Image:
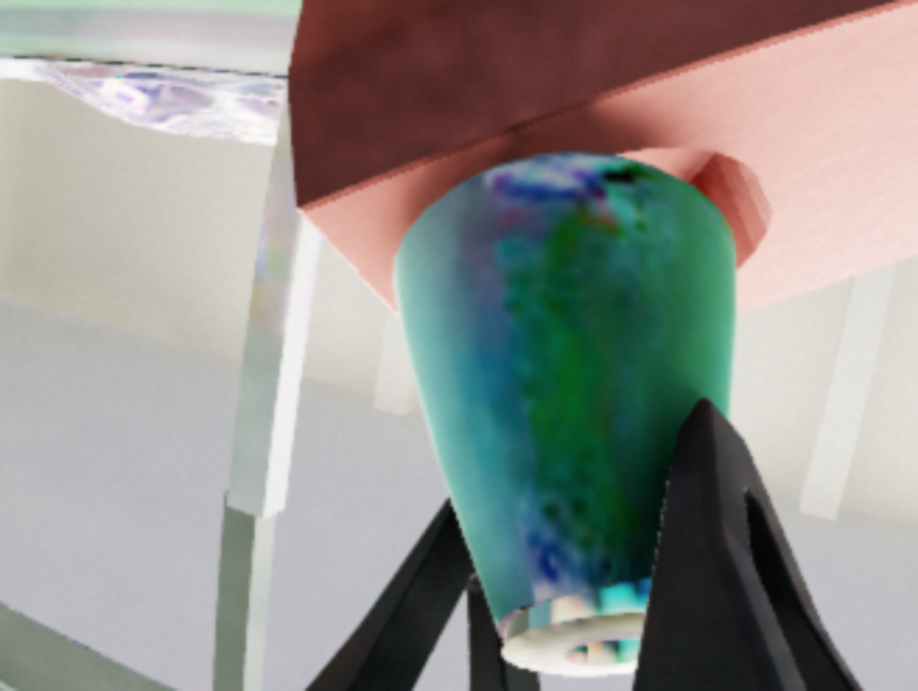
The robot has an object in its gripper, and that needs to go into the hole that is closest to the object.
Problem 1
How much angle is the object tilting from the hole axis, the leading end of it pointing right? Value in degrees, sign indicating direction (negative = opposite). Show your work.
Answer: Leading end at [563, 263]
50 mm back along its center line: [586, 513]
If it were straight, that would be at [635, 519]
The difference has a component of 42.0 px left
At about 6.33 px/mm, that's 42.0 / 6.33 = 6.6 mm
Its rear end leans asin(6.6 / 50) = 8° that way, so its leading end points right
=> +8

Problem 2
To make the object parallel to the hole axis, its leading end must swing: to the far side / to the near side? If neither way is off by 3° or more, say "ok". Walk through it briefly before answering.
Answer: If it were straight, the object would be seen about 58° from end-on
It's seen about 50° from end-on
Its rear end leans 58 - 50 = 8° to the near side, so its leading end points to the far side
=> near side

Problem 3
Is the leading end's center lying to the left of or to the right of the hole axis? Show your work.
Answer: Leading end at [563, 263], hole at [623, 252]
Gap along the axis ≈ 8.3 mm
Pushed straight in, it lands at [553, 228]
Its miss has a component of 59.3 px left
Scale that way ≈ 5.1 px/mm
Offset = 59.3 / 5.1 = 11.6 mm
=> left

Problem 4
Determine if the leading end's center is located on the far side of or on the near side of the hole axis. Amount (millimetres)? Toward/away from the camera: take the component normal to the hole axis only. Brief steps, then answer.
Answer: Leading end at [563, 263], hole at [623, 252]
Gap along the axis ≈ 8.3 mm
Pushed straight in, it lands at [553, 228]
Its miss has a component of 43.3 px to the near side
Scale that way ≈ 2.76 px/mm
Offset = 43.3 / 2.76 = 15.7 mm
=> 15.7 mm to the near side
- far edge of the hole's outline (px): [640, 322]
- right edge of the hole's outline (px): [772, 208]
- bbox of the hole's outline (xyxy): [467, 148, 771, 333]
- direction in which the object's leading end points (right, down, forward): [-0.07, -0.82, 0.57]
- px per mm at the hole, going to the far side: 2.6
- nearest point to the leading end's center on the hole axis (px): [634, 286]
